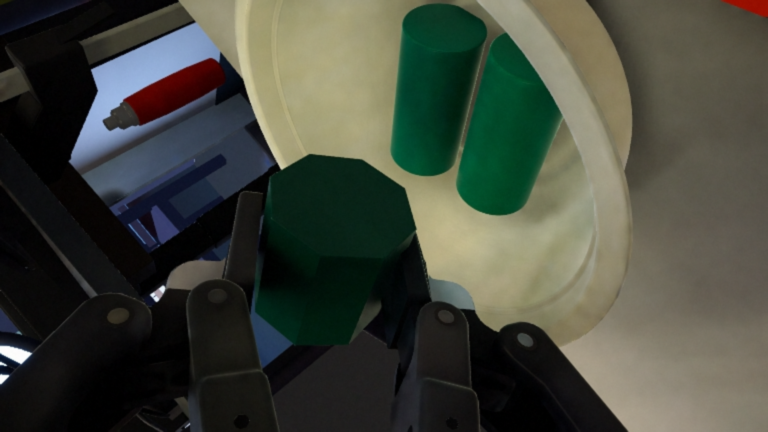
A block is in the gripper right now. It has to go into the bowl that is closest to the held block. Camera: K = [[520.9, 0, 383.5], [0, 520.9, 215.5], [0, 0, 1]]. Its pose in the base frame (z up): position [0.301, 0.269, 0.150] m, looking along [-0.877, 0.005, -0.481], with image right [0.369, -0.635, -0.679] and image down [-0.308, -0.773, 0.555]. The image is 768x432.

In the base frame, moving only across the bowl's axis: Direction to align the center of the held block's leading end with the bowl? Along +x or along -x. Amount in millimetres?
+x, 2 mm
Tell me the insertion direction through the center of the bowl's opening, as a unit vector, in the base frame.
[0.00, 0.00, -1.00]
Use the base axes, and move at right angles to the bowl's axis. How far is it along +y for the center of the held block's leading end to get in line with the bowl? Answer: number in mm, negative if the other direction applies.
9
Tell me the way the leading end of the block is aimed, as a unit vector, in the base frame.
[-0.26, 0.01, -0.96]
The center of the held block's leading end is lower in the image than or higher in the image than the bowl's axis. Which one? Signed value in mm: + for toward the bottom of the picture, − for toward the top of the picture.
9
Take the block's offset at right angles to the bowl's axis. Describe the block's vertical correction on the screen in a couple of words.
Move it up
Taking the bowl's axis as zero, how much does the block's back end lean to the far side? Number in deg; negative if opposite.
-15
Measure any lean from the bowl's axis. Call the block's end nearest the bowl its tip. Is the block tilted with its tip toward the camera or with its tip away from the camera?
It's tilted 15° with its tip away from the camera.
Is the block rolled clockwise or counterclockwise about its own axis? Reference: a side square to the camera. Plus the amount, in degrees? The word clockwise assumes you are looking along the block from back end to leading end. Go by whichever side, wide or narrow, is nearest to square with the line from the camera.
Counterclockwise, 22°
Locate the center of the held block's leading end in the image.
[366, 220]
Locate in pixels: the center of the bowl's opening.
[387, 168]
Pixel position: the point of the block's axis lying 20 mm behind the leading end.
[326, 253]
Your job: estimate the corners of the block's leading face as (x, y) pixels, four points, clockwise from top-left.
[358, 156], [409, 190], [374, 277], [331, 245]
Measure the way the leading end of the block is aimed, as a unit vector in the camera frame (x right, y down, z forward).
[0.55, -0.46, 0.70]
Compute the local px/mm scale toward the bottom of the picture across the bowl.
3.1
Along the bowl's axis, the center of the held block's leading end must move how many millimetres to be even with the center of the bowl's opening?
17 mm
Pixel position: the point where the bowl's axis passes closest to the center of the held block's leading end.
[350, 195]
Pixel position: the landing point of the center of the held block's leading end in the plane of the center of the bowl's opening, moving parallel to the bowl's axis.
[402, 192]
